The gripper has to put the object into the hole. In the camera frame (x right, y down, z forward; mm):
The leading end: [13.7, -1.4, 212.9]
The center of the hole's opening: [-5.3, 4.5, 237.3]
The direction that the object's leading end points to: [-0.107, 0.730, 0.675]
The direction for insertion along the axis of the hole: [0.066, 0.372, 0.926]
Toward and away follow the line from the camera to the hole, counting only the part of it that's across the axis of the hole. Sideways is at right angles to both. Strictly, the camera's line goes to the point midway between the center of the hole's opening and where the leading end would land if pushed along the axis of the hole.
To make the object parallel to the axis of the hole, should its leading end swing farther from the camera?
Yes

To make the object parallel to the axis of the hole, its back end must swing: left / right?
Left

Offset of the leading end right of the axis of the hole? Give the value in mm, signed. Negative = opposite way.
20.1

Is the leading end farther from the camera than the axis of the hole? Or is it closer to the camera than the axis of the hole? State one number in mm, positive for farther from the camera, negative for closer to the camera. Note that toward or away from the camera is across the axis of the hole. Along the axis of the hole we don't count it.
-6.0
